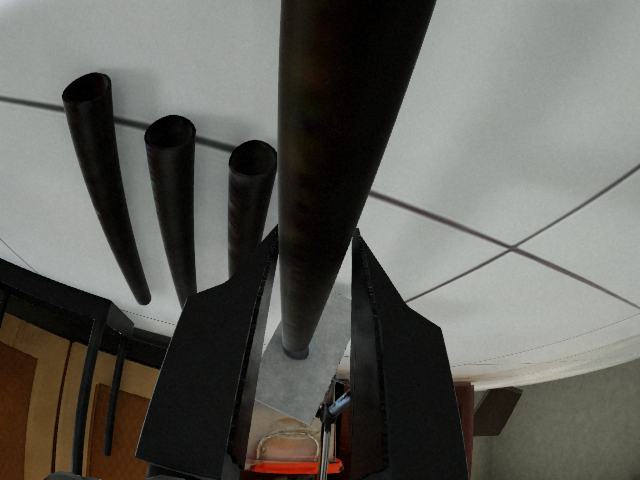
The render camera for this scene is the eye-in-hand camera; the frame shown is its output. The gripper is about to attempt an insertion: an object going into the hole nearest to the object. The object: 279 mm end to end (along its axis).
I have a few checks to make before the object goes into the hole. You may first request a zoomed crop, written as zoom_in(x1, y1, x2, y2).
zoom_in(230, 290, 330, 390)
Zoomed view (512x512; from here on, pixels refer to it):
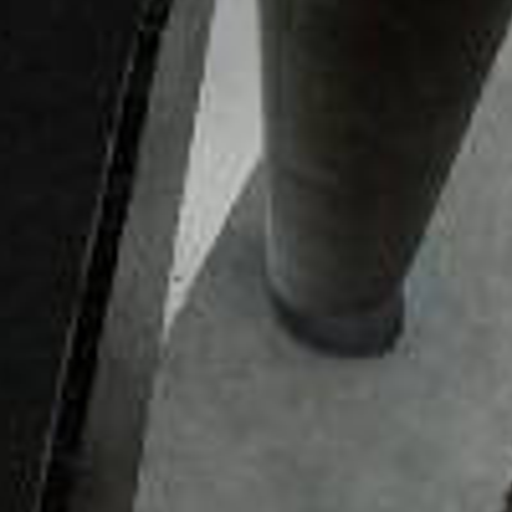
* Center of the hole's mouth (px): [352, 277]
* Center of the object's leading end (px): [338, 252]
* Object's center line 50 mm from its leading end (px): [354, 157]
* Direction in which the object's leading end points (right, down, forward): [-0.10, 0.49, 0.87]
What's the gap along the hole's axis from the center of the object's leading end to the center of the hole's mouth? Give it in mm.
Can't tell exactly when looking along the axis: probably 0 to 15 mm. A side view would help.
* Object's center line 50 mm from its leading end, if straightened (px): [385, 167]
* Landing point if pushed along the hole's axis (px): [336, 256]
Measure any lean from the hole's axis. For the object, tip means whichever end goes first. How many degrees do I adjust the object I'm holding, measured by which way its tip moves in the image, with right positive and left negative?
-3°
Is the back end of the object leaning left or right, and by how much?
Left, 3°
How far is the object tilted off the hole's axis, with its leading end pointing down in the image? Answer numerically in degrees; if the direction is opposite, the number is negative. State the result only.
1
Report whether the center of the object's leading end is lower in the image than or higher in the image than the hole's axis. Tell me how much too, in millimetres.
Higher, 2.6 mm
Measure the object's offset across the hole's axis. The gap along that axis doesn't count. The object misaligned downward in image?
No
